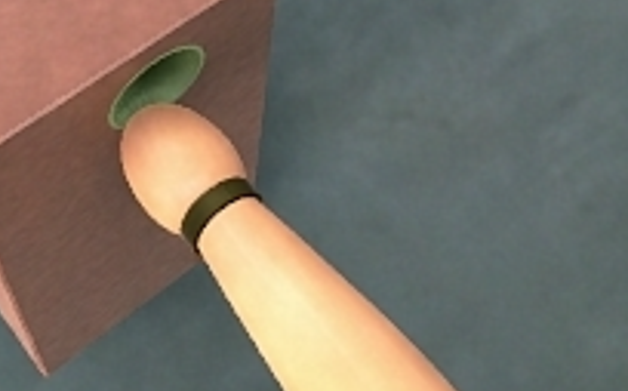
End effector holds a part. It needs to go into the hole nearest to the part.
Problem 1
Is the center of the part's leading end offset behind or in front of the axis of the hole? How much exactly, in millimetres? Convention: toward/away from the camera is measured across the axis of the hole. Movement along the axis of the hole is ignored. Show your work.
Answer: Leading end at (140, 117), hole at (157, 87)
Gap along the axis ≈ 0.7 mm
Pushed straight in, it lands at (137, 113)
Its miss has a component of 6.6 px away from the viewer
Scale that way ≈ 2.82 px/mm
Offset = 6.6 / 2.82 = 2.3 mm
Answer: 2.3 mm behind

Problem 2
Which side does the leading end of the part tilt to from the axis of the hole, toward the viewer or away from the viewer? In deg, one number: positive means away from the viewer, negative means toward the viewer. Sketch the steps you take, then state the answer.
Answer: If it were straight, the part would be seen about 68° from end-on
It's seen about 58° from end-on
Its rear end leans 68 - 58 = 10° toward the viewer, so its leading end points away from the viewer
Answer: 10

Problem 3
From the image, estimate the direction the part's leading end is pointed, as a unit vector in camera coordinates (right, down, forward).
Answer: [-0.60, -0.59, 0.54]

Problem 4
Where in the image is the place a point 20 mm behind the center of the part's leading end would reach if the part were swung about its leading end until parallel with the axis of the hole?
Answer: (231, 227)
